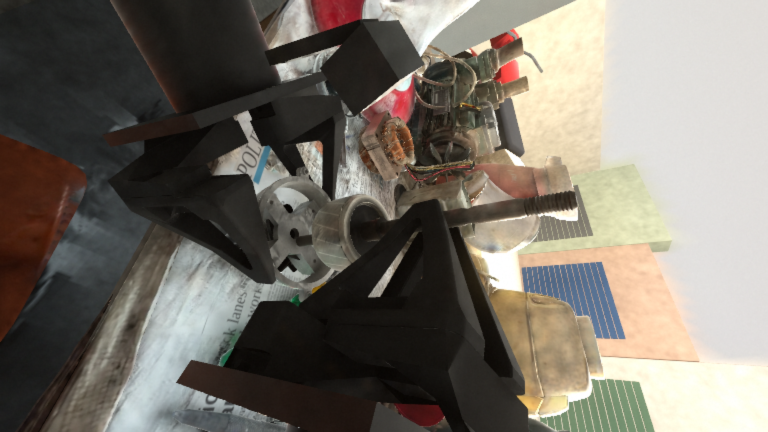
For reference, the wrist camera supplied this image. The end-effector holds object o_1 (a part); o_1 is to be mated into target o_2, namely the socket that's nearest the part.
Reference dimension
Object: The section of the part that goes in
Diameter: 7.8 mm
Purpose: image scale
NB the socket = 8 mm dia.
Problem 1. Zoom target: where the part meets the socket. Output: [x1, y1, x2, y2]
[270, 180, 370, 280]
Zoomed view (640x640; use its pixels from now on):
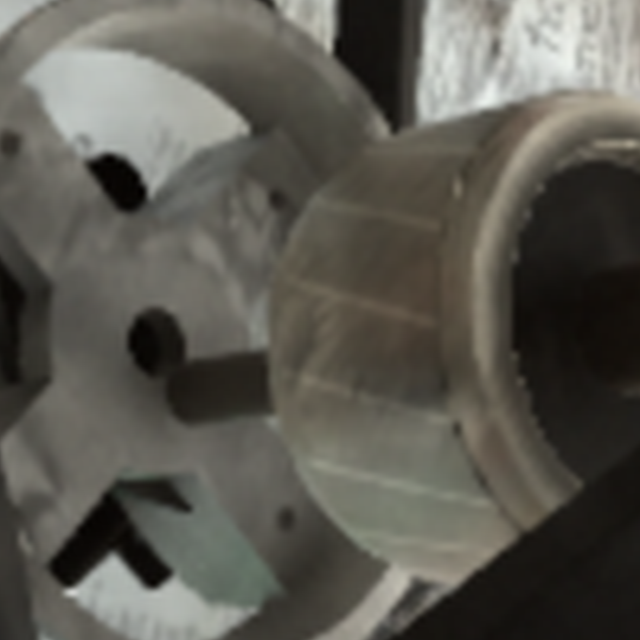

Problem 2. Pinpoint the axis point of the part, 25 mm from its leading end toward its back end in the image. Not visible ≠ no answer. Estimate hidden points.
[337, 371]

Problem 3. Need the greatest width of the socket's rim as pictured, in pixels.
72

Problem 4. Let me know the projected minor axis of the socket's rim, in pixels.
54

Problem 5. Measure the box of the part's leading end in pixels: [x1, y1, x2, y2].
[165, 359, 222, 427]

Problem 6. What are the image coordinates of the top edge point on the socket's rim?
[151, 307]

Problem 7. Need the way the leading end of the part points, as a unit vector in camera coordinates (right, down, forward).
[-0.78, 0.15, 0.60]

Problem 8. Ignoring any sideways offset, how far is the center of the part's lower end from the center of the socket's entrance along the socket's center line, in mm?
1.9 mm

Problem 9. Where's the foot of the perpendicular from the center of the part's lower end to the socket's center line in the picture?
[169, 341]

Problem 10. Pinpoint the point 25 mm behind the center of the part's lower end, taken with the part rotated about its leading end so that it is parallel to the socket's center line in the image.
[361, 364]

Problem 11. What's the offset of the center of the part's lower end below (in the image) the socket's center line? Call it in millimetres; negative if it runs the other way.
+6.3

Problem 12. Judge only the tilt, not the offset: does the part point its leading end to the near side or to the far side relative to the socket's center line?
Far side

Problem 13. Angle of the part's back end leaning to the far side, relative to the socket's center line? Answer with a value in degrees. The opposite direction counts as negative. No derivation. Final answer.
-8.2
